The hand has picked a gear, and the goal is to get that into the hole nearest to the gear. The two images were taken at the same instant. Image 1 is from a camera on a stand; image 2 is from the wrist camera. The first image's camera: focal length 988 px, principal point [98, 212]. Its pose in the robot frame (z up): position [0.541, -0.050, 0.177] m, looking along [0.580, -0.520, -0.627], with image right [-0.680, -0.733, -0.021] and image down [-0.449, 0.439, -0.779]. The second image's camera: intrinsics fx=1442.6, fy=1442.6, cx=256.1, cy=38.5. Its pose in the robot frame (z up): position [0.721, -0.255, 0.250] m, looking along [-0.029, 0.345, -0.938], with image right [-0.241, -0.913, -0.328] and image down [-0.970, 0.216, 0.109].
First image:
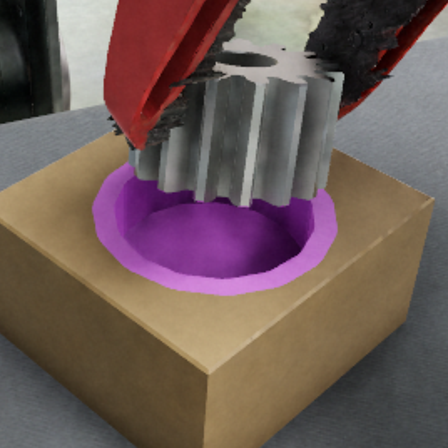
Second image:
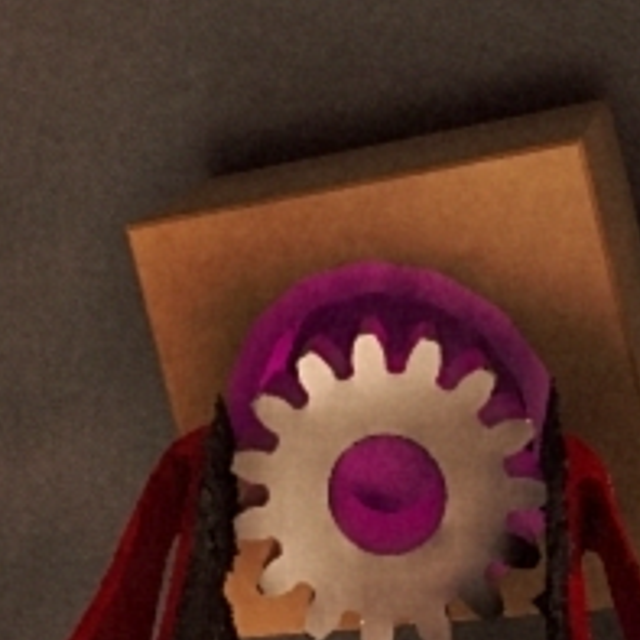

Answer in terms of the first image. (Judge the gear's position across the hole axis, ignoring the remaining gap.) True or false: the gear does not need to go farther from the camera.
True
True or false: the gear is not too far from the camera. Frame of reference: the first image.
False
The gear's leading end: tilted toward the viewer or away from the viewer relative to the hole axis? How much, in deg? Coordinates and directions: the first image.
18° toward
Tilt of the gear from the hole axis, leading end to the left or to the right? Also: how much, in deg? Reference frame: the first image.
3° left
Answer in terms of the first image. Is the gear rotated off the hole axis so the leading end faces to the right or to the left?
left
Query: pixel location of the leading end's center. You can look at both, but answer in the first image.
[225, 172]
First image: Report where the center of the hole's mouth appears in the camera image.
[213, 211]
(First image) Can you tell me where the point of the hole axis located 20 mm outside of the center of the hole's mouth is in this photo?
[218, 136]
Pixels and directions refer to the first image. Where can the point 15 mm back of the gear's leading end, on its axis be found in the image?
[234, 105]
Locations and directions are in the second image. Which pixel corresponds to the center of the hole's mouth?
[390, 431]
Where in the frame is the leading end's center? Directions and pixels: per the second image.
[389, 460]
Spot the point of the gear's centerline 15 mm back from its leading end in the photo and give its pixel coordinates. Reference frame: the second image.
[387, 479]
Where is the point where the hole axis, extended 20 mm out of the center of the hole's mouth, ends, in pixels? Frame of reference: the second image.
[356, 482]
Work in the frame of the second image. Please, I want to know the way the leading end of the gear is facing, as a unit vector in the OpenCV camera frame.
[0.10, 0.11, 0.99]
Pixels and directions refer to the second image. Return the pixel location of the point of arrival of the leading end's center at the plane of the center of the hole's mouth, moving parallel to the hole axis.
[404, 435]
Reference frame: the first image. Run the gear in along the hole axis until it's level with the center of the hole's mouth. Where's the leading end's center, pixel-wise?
[223, 208]
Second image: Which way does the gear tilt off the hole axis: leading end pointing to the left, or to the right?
left
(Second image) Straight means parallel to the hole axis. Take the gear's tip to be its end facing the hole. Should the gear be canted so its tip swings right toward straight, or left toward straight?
Right
